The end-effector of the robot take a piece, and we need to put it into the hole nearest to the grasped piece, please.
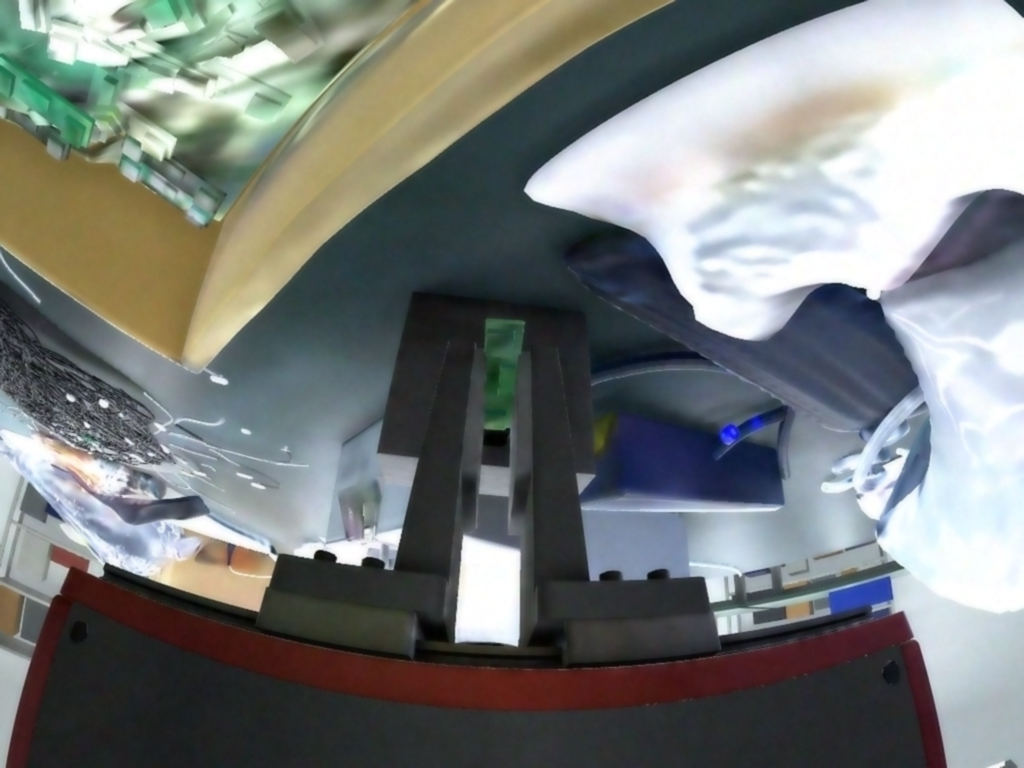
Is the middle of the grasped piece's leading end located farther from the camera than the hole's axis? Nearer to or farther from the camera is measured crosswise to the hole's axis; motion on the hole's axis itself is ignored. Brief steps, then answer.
Leading end at (497, 428), hole at (493, 438)
Gap along the axis ≈ 14.3 mm
Pushed straight in, it lands at (492, 448)
Its miss has a component of 9.4 px closer to the camera
Scale that way ≈ 2.81 px/mm
Offset = 9.4 / 2.81 = 3.3 mm
Answer: no

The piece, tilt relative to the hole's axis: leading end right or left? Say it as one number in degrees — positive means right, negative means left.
+6

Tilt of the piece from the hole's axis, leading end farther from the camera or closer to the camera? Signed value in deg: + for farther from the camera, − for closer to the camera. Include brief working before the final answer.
If it were straight, the piece would be seen about 27° from end-on
It's seen about 36° from end-on
Its rear end leans 36 - 27 = 9° farther from the camera, so its leading end points closer to the camera
Answer: -9
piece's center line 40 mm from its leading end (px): (505, 323)
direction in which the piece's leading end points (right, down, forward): [-0.07, 0.66, 0.75]
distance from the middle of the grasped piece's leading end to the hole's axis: 3.4 mm
